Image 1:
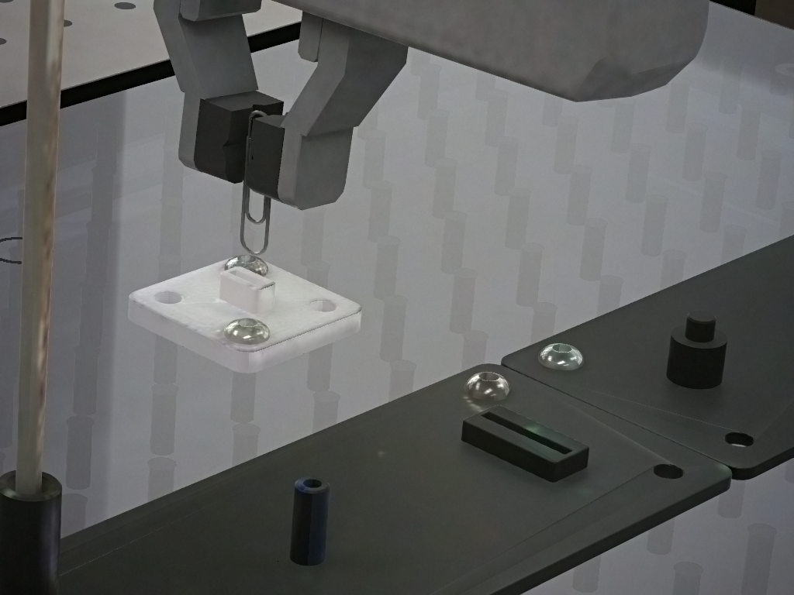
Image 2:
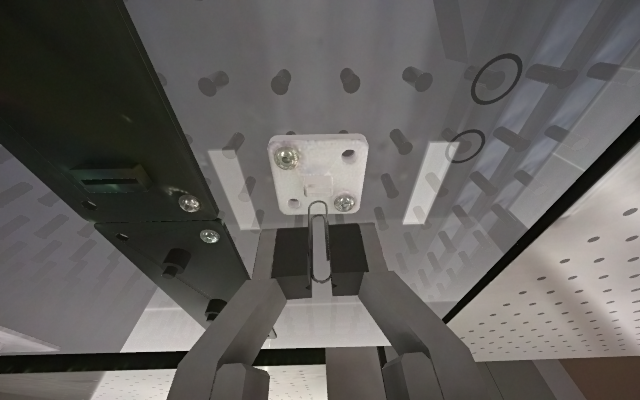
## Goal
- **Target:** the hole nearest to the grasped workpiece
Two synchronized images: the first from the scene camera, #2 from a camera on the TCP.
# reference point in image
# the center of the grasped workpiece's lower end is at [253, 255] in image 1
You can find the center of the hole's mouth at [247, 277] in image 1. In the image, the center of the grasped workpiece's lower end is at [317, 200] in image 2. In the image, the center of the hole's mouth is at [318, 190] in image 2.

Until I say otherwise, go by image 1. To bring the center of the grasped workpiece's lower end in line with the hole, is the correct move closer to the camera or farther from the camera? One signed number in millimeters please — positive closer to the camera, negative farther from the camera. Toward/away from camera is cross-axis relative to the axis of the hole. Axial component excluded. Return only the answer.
0
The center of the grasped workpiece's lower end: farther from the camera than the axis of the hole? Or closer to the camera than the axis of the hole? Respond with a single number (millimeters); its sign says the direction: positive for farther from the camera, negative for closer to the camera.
0
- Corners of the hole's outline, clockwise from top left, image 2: [306, 188], [330, 188], [330, 192], [307, 193]
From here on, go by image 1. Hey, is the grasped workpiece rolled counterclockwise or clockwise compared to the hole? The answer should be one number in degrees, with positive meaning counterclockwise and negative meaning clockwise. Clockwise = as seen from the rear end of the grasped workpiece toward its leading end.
+8
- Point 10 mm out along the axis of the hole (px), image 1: [250, 237]
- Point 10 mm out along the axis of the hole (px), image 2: [318, 206]
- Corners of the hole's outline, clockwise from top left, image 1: [228, 272], [236, 269], [266, 283], [259, 286]
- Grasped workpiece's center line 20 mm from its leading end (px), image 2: [319, 241]
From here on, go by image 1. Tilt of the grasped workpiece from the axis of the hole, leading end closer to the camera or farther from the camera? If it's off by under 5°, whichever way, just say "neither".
neither
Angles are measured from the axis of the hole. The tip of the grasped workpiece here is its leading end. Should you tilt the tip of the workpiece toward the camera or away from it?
away
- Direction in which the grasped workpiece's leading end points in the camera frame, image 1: [-0.08, 0.92, 0.38]
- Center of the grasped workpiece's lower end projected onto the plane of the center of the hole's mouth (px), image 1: [251, 277]
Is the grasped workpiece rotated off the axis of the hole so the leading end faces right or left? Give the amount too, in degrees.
0°
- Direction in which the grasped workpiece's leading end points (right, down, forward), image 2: [-0.04, -0.67, 0.74]
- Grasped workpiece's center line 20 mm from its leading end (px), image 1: [258, 172]
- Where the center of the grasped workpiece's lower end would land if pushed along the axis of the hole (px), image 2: [317, 192]
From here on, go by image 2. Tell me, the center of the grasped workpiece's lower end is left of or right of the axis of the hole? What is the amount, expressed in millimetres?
1 mm left
